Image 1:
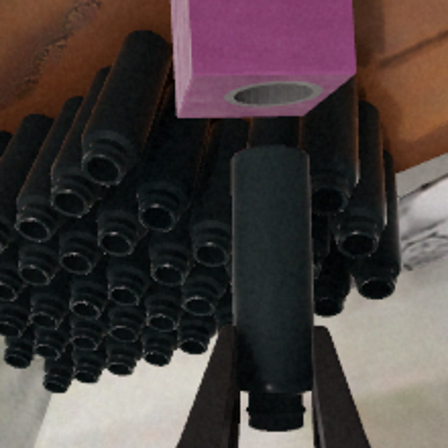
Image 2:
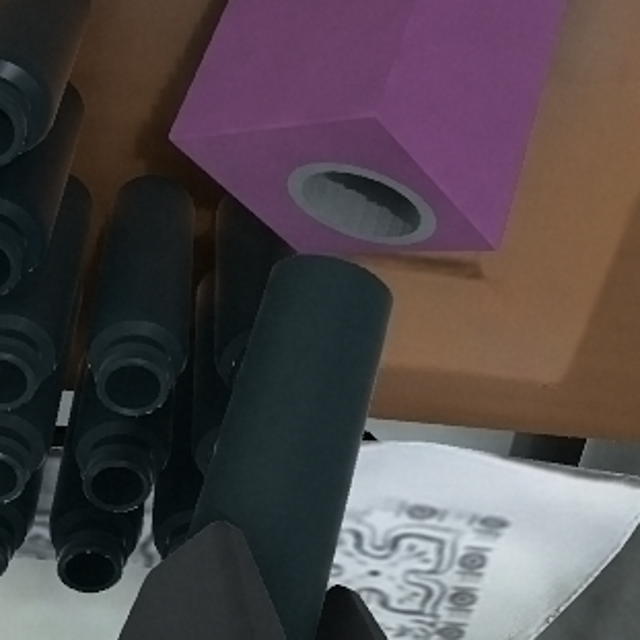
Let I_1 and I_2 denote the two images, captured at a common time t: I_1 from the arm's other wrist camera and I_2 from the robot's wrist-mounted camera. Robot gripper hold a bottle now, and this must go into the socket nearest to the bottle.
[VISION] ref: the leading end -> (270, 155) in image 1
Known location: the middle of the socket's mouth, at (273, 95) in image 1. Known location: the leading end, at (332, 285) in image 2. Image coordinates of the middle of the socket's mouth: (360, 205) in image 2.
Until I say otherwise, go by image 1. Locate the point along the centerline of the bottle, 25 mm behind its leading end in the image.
(272, 258)

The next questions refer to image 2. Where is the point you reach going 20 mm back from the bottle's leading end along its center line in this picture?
(298, 408)

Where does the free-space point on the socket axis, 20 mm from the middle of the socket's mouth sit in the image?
(321, 320)

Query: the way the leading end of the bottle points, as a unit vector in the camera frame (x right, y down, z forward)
[0.26, -0.80, 0.54]

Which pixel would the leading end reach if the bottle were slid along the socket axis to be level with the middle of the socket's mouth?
(362, 198)

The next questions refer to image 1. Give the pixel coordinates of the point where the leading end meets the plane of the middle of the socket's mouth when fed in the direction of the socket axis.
(266, 93)

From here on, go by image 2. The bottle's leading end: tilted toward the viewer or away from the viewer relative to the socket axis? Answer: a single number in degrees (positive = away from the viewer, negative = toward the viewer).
+8

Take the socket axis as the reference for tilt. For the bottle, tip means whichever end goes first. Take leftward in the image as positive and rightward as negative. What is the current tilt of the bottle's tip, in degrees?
3°

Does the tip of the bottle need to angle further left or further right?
Further right

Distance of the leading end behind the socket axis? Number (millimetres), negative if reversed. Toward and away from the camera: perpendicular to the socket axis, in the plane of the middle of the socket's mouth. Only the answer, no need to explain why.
-2.7

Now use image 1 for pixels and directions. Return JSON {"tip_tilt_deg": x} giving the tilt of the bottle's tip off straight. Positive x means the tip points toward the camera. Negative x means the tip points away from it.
{"tip_tilt_deg": -8}
